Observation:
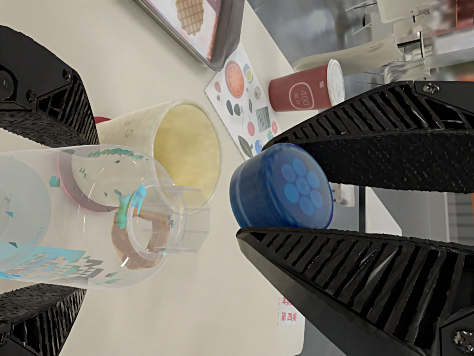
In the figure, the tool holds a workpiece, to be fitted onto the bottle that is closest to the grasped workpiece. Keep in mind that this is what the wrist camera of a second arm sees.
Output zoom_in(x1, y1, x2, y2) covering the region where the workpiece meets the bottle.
zoom_in(110, 90, 340, 320)
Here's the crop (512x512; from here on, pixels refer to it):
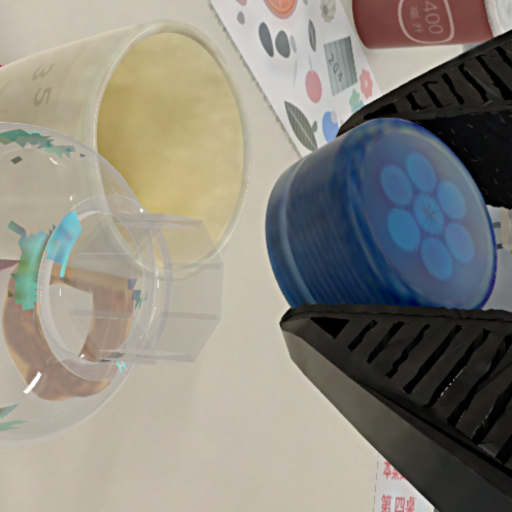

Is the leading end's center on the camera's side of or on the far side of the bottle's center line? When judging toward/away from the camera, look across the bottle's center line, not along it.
far side

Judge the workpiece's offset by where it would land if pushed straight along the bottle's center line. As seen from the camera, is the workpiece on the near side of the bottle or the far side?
far
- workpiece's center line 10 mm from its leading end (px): (394, 230)
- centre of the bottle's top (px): (179, 289)

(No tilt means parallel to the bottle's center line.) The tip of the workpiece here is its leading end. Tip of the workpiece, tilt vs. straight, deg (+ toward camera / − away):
-19°

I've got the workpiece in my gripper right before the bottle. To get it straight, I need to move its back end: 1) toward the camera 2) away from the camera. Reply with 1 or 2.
2
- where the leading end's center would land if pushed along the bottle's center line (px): (192, 253)
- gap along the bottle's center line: 29.2 mm
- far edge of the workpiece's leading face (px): (413, 246)
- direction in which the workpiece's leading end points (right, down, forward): [-0.61, 0.37, 0.70]
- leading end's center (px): (347, 253)
